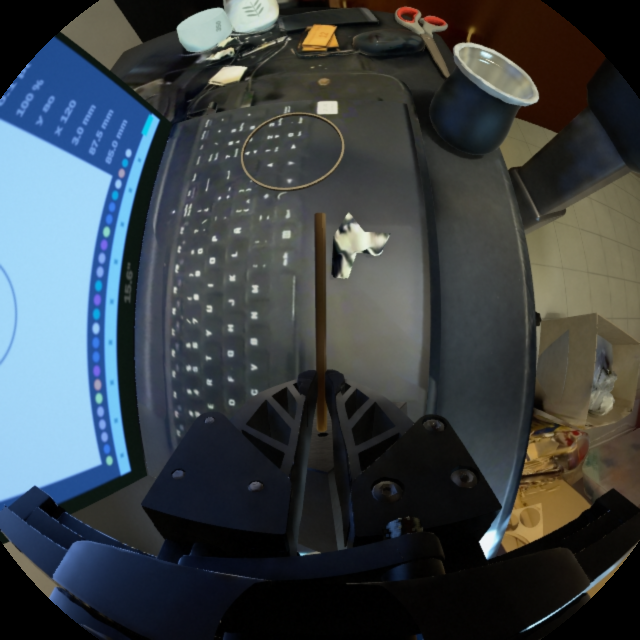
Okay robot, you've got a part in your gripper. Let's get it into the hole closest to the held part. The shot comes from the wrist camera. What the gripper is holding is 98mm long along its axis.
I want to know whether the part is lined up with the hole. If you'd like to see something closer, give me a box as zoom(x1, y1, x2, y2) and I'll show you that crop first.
zoom(270, 350, 370, 450)
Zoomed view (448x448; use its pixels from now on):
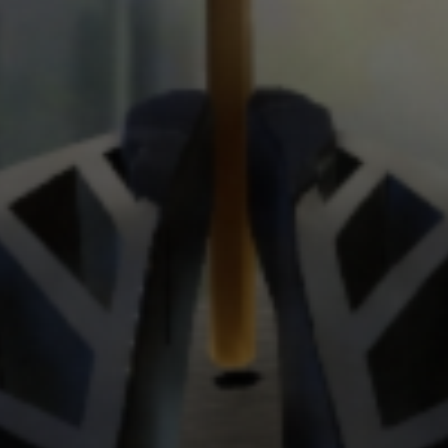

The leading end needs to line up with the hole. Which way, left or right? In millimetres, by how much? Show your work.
Leading end at [232, 357], hole at [237, 379]
Gap along the axis ≈ 3.5 mm
Pushed straight in, it lands at [236, 386]
Its miss has a component of 2.7 px left
Scale that way ≈ 9.27 px/mm
Offset = 2.7 / 9.27 = 0.3 mm
Final answer: right, 0.3 mm

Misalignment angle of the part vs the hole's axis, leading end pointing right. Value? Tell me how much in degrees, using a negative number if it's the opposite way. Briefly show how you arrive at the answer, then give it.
Leading end at [232, 357]
30 mm back along its center line: [230, 95]
If it were straight, that would be at [199, 85]
The difference has a component of 28.6 px right
At about 9.96 px/mm, that's 28.6 / 9.96 = 2.9 mm
Its back end leans asin(2.9 / 30) = 6° that way, so its leading end points left
Final answer: -6

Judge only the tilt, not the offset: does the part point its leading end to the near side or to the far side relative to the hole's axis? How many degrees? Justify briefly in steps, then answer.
If it were straight, the part would be seen about 69° from end-on
It's seen about 59° from end-on
Its back end leans 69 - 59 = 10° to the near side, so its leading end points to the far side
Final answer: far side, 10°

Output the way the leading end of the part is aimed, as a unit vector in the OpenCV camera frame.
[0.01, 0.99, 0.14]

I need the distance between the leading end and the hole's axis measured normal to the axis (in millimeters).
2.0 mm
